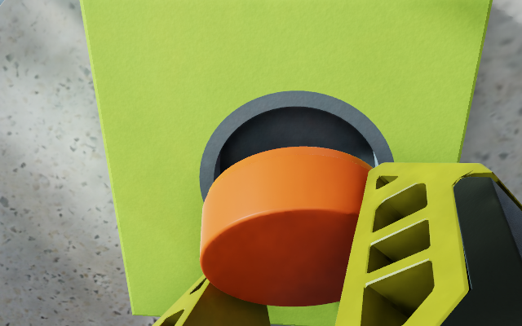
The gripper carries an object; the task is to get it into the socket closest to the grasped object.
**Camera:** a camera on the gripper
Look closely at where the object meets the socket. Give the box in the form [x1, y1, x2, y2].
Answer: [160, 26, 460, 326]
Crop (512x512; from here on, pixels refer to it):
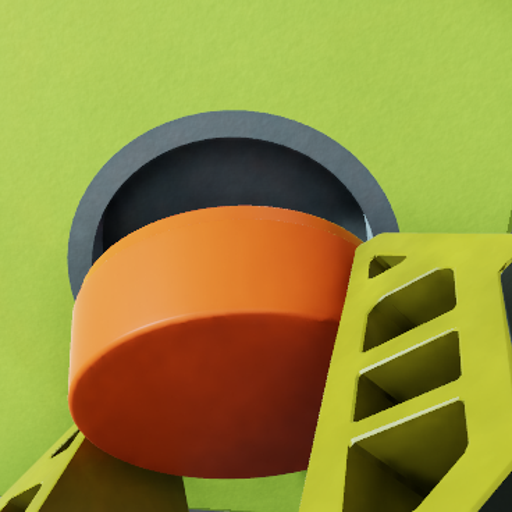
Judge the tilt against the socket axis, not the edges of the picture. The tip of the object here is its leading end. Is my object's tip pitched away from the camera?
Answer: No.
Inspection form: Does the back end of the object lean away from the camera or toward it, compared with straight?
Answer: The back end leans 24° away from the camera.
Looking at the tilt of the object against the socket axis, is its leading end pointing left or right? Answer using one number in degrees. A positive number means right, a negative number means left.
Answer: -5
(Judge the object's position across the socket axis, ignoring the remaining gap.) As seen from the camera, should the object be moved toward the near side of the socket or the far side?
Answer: far
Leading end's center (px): (231,309)
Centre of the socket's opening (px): (231,273)
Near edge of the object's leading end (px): (243,204)
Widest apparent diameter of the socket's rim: 284 px
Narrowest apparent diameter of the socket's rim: 252 px
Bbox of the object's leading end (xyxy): [79, 205, 386, 386]
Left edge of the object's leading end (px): (80,314)
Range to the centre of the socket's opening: 13.4 cm
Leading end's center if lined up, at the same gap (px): (229,317)
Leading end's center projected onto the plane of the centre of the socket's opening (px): (233,266)
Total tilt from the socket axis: 25 deg
